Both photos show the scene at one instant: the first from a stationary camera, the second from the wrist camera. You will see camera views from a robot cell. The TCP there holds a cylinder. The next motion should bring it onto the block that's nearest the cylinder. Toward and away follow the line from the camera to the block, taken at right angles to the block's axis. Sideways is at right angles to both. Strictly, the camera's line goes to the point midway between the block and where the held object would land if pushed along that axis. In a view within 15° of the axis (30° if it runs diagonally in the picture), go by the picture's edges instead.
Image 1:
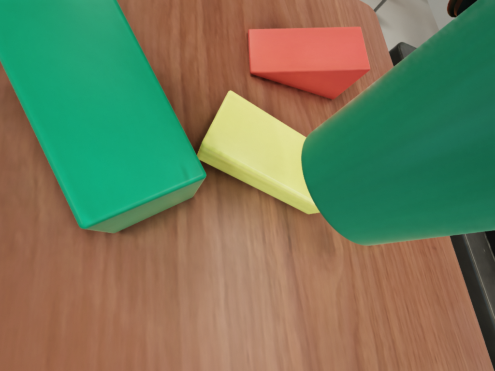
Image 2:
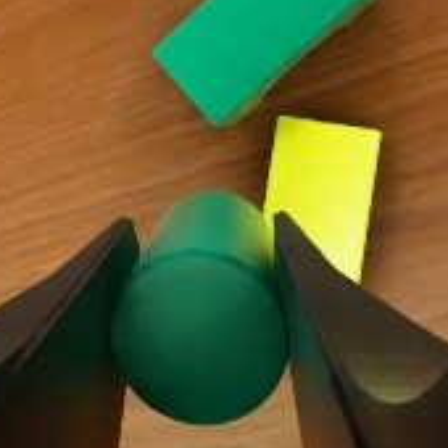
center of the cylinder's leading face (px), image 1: (345, 182)
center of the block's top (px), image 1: (282, 151)
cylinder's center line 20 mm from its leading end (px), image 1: (454, 136)
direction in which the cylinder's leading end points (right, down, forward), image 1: [-0.49, 0.37, 0.79]
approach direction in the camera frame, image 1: [-0.39, 0.24, 0.89]
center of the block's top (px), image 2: (312, 228)
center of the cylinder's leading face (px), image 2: (213, 248)
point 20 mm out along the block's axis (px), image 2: (307, 239)
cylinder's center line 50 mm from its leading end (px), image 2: (204, 321)
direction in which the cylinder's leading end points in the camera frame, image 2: [0.15, -0.03, 0.99]
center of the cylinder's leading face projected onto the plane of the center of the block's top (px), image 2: (235, 231)
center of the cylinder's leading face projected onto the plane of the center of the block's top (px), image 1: (279, 203)
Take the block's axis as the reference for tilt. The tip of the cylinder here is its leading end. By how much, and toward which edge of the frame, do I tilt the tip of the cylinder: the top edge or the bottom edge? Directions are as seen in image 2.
5° toward the bottom edge
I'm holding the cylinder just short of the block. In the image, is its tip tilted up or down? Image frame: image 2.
Up
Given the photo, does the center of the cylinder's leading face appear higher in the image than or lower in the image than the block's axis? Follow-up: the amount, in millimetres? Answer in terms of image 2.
lower, 2 mm
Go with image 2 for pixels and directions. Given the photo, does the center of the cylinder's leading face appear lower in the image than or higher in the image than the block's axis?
lower
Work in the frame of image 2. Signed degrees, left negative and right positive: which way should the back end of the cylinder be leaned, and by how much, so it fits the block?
-10°
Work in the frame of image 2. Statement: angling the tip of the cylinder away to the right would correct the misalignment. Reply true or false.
true
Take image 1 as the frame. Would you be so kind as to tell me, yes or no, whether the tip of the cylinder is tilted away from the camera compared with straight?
No
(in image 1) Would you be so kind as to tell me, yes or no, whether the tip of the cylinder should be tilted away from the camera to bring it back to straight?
Yes
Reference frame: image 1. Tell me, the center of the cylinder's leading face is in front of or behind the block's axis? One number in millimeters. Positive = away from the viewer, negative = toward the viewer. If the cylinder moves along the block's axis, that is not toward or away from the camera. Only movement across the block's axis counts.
-13
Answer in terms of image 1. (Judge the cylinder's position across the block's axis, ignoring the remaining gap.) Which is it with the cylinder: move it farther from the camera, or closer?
Move it farther from the camera, 13 mm.
